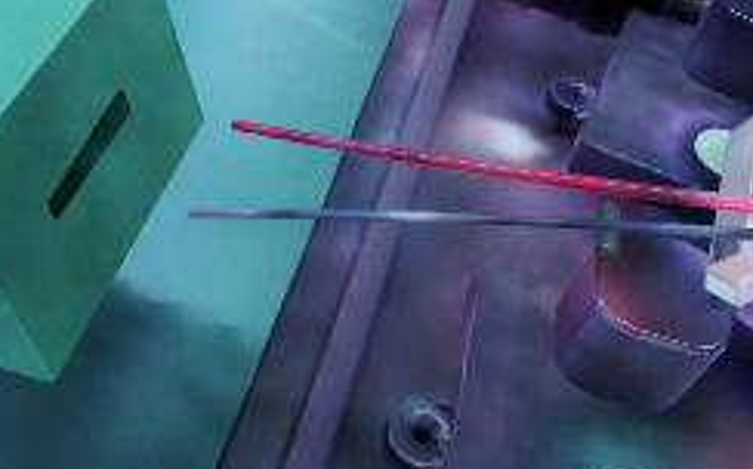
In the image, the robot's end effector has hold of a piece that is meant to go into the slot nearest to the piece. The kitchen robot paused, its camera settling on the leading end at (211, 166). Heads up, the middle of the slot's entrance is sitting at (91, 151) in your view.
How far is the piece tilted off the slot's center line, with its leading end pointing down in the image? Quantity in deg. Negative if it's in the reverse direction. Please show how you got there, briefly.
Leading end at (211, 166)
30 mm back along its center line: (546, 201)
If it were straight, that would be at (546, 216)
The difference has a component of 14.8 px up in the image
At about 12.66 px/mm, that's 14.8 / 12.66 = 1.2 mm
Its rear end leans asin(1.2 / 30) = 2° that way, so its leading end points down in the image
=> +2

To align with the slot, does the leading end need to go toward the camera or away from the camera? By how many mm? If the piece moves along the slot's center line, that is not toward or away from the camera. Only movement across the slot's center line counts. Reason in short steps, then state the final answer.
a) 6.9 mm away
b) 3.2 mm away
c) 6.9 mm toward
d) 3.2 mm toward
Leading end at (211, 166), slot at (91, 151)
Gap along the axis ≈ 9.1 mm
Pushed straight in, it lands at (129, 153)
Its miss has a component of 38.3 px away from the camera
Scale that way ≈ 5.55 px/mm
Offset = 38.3 / 5.55 = 6.9 mm
=> c

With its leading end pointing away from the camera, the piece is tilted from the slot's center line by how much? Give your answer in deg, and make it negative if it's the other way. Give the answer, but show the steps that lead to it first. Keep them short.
If it were straight, the piece would be seen about 65° from end-on
It's seen about 62° from end-on
Its rear end leans 65 - 62 = 3° toward the camera, so its leading end points away from the camera
=> +3

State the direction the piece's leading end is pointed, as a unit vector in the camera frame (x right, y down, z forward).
[-0.88, -0.04, 0.47]

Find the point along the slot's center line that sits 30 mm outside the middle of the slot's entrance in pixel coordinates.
(413, 201)
